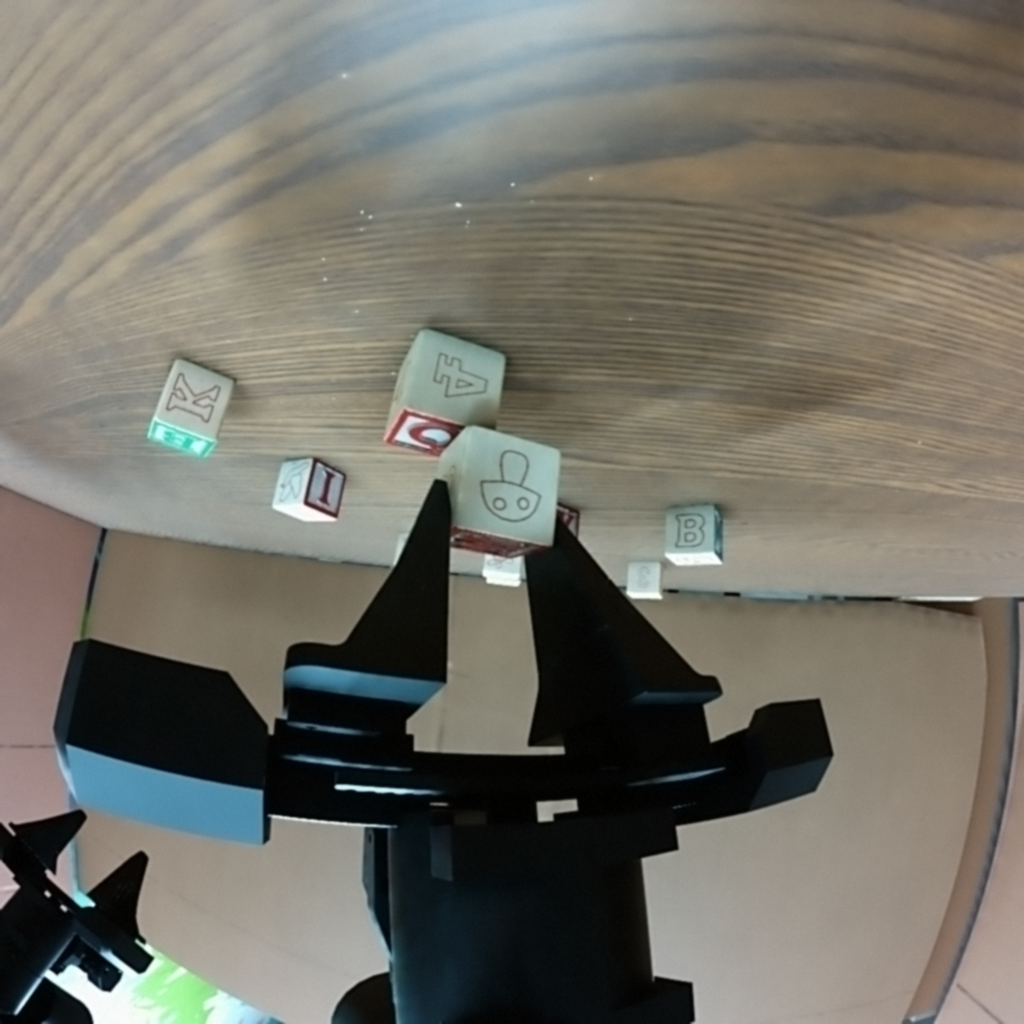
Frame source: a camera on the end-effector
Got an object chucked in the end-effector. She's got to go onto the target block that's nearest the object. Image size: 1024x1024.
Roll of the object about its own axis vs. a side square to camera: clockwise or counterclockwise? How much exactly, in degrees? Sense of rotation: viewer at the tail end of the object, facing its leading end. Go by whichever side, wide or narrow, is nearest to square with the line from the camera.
20° clockwise
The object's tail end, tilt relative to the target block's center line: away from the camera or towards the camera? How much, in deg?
1° away
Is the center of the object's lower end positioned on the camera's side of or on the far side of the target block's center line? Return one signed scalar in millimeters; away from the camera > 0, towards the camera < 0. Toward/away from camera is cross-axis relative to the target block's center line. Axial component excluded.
-4.7
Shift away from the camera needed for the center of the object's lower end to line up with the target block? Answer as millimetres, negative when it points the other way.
4.7
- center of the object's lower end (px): [498, 451]
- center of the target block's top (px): [436, 439]
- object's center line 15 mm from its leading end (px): [492, 497]
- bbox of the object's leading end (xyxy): [439, 422, 563, 475]
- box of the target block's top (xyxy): [382, 408, 497, 463]
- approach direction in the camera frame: [0.11, -0.95, 0.28]
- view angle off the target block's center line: 67°
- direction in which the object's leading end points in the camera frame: [0.11, -0.96, 0.26]
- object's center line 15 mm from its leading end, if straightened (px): [492, 497]
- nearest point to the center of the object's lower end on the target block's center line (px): [434, 447]
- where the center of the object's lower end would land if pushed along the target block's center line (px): [499, 442]
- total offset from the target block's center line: 20.6 mm
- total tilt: 1°
